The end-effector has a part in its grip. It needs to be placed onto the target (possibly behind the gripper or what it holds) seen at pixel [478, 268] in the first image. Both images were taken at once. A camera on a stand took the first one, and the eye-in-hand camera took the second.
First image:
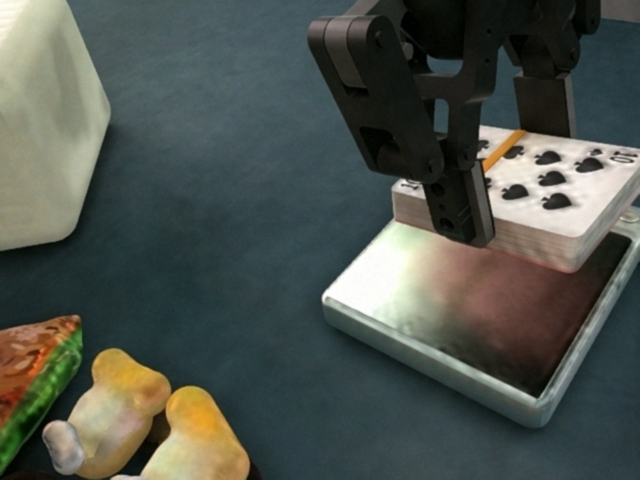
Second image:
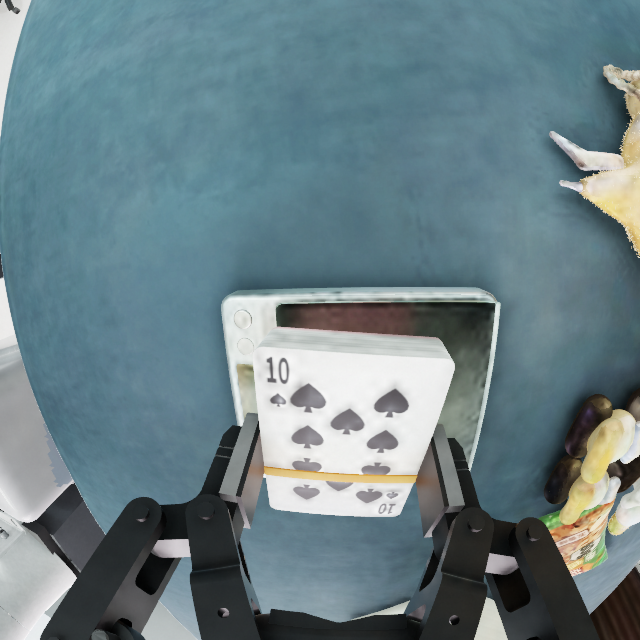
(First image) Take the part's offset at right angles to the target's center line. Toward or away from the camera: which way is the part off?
Away from the camera
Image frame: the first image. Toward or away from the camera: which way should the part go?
Toward the camera
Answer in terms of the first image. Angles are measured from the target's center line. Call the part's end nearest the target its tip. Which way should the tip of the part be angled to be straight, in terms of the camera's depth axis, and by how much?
Away from the camera, 4.5°
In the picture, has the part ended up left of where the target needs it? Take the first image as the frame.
No
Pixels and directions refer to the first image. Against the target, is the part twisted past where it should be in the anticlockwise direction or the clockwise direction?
clockwise
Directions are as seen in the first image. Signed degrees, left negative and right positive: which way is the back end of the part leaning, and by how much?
-10.2°
